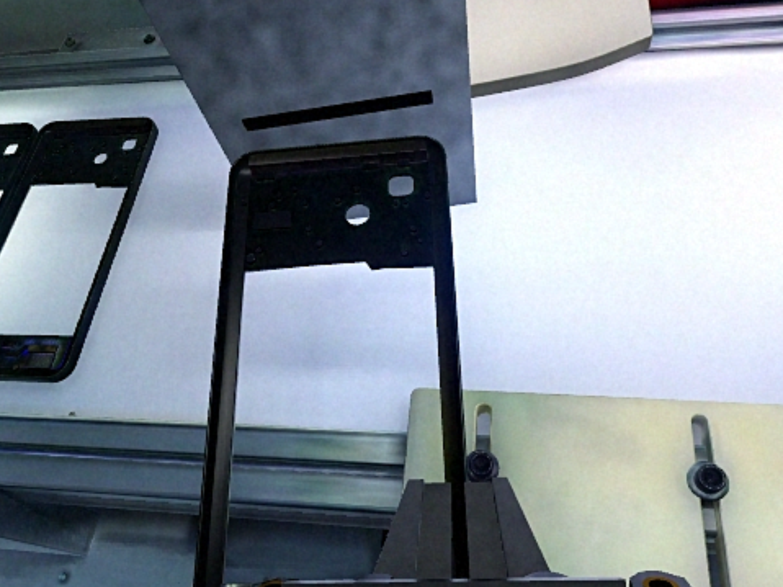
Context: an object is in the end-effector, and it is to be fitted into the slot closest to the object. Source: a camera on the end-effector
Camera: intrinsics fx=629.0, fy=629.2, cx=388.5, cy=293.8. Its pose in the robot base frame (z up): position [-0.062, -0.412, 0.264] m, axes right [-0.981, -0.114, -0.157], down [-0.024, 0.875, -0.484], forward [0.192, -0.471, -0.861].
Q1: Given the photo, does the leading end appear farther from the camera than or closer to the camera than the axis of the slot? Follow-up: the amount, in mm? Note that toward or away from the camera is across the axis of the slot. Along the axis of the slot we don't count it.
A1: Closer, 16 mm

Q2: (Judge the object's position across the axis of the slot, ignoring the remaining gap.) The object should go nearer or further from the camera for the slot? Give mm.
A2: Further, 16 mm.

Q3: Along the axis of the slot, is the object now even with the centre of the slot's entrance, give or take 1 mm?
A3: No

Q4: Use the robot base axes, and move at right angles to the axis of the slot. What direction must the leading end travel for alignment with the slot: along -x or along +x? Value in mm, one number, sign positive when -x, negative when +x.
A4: -4
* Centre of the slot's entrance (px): (336, 111)

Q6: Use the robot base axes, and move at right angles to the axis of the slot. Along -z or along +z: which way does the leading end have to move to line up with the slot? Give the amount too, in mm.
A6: -z, 15 mm
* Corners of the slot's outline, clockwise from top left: (241, 119), (431, 90), (433, 103), (247, 131)
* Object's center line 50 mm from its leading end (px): (336, 269)

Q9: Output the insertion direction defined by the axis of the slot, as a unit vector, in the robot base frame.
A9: [0.16, -0.99, 0.00]
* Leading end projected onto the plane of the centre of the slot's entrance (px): (336, 82)
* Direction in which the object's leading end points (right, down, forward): [-0.02, -0.93, 0.38]
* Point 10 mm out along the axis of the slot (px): (336, 128)

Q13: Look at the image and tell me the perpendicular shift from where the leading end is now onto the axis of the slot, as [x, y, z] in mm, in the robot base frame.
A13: [3.6, 0.6, -15.2]
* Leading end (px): (337, 147)
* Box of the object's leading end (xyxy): [242, 133, 432, 160]
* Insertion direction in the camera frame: [-0.05, -0.87, 0.50]

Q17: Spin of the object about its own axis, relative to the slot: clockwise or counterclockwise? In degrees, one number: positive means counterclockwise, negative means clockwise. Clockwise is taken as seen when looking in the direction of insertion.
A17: -2

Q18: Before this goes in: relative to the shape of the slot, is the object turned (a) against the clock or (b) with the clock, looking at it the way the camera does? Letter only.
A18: b

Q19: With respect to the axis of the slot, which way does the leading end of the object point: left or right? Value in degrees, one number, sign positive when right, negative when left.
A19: 1

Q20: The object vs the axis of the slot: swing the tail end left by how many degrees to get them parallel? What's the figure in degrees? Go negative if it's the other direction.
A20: -1

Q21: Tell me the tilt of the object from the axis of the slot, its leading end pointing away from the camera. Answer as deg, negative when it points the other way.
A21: -8
